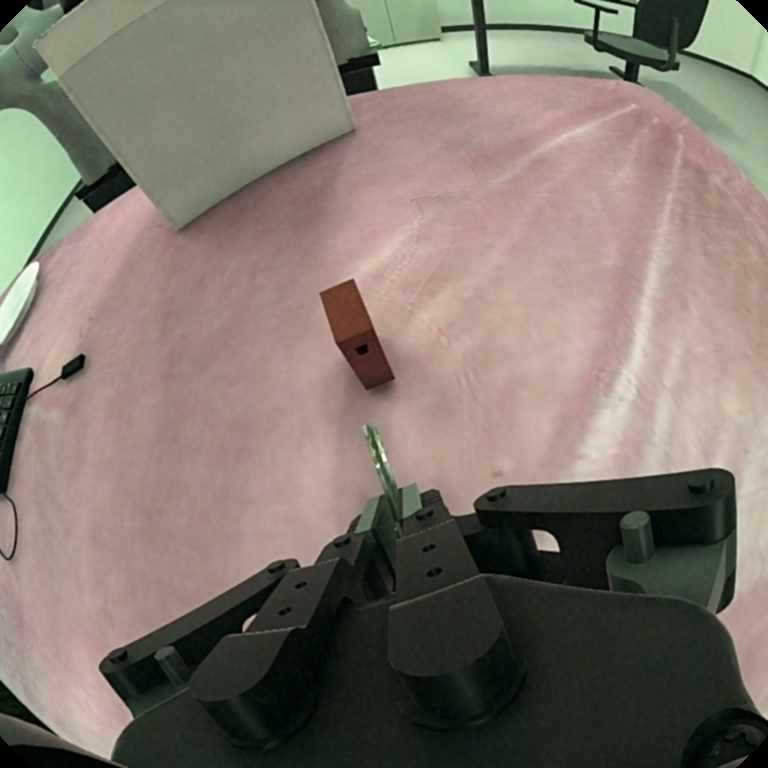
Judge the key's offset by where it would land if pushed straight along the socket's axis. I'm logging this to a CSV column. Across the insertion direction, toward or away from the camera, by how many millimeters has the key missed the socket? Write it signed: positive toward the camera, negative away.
-2.4

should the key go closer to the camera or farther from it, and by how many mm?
closer to the camera, 2.4 mm

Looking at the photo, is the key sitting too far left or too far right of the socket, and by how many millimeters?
Too far left, 7.9 mm

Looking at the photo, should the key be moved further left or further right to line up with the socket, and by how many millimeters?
Further right, 7.9 mm

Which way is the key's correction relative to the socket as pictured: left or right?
Right

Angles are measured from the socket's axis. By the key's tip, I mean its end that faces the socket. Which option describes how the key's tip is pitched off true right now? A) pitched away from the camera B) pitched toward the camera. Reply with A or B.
B
